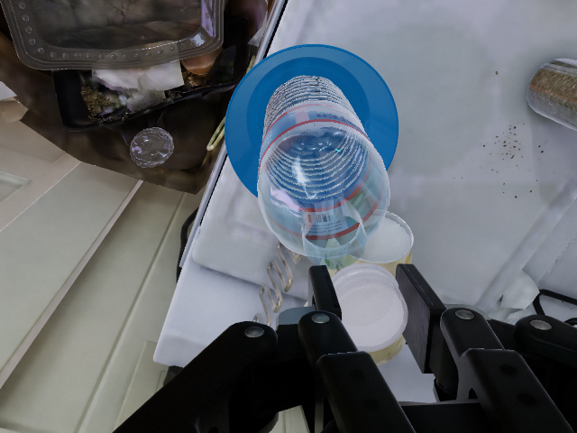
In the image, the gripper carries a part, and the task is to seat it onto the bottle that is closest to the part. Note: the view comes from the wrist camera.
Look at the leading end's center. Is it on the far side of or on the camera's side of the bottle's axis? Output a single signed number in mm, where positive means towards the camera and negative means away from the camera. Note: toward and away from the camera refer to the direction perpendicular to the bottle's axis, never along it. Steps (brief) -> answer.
Leading end at (361, 298), bottle at (335, 243)
Gap along the axis ≈ 15.1 mm
Pushed straight on, it lands at (354, 275)
Its miss has a component of 35.9 px away from the camera
Scale that way ≈ 2.18 px/mm
Offset = 35.9 / 2.18 = 16.5 mm
So: -16.5
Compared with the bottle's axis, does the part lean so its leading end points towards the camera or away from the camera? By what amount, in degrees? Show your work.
If it were straight, the part would be seen about 38° from end-on
It's seen about 31° from end-on
Its tail end leans 38 - 31 = 7° towards the camera, so its leading end points away from the camera
So: Away, 7°
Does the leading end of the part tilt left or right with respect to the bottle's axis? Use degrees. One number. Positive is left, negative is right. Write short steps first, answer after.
Leading end at (361, 298)
10 mm back along its center line: (366, 312)
If it were straight, that would be at (366, 315)
The difference has a component of 1.1 px right
At about 2.9 px/mm, that's 1.1 / 2.9 = 0.4 mm
Its tail end leans asin(0.4 / 10) = 2° that way, so its leading end points left
So: 2
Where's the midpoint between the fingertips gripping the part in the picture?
(359, 288)
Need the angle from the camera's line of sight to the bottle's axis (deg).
30°
